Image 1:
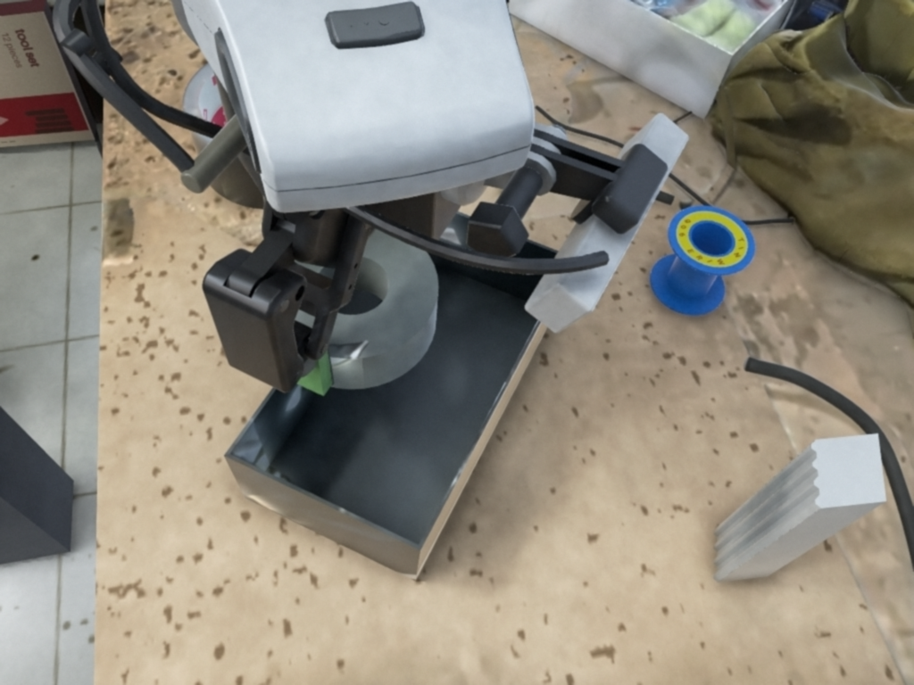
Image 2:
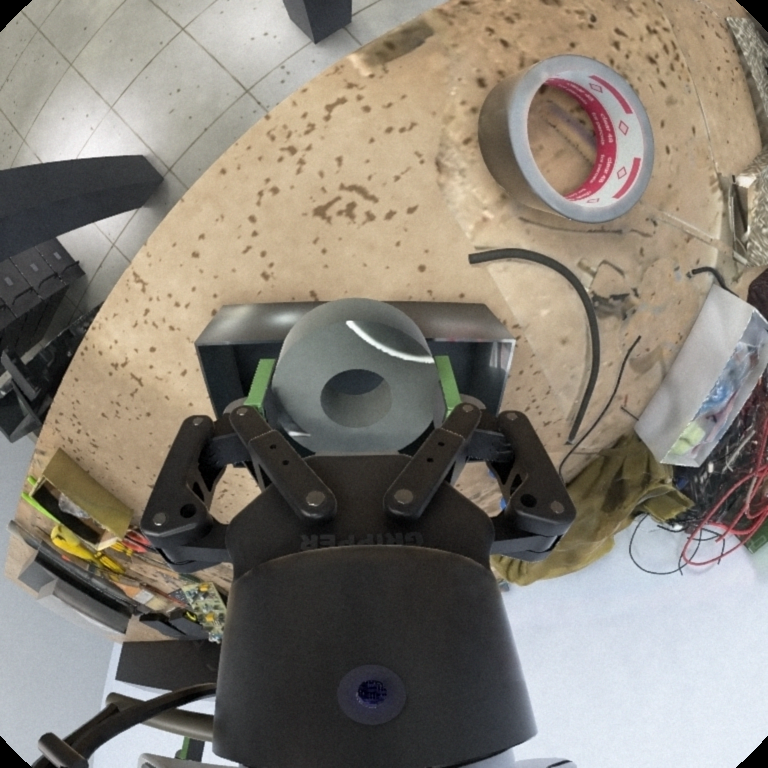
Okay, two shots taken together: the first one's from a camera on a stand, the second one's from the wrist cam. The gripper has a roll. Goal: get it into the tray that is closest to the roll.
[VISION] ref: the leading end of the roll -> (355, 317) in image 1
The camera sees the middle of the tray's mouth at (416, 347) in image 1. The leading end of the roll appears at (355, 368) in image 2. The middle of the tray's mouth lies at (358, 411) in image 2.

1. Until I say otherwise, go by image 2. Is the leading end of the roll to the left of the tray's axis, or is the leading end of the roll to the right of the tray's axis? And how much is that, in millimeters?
0.9 mm left
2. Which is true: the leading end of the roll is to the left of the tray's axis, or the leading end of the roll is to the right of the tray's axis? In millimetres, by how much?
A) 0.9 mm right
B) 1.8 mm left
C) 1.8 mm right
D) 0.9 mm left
D
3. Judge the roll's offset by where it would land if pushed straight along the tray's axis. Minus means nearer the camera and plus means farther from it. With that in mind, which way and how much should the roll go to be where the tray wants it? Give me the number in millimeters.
+33.1 mm
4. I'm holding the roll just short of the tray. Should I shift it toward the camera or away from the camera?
I should shift it away from the camera.
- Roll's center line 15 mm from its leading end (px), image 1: (353, 300)
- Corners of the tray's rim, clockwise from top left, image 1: (414, 194), (570, 259), (417, 550), (229, 453)
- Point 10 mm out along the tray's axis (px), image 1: (416, 336)
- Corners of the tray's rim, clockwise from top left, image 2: (198, 344), (515, 341), (483, 460), (232, 466)
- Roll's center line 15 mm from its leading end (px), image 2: (355, 384)
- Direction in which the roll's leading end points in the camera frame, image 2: [-0.09, -0.55, 0.83]
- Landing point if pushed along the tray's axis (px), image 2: (354, 363)
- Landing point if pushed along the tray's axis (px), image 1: (355, 323)
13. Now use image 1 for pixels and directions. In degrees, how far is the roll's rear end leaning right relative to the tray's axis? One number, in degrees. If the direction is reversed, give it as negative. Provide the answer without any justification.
0
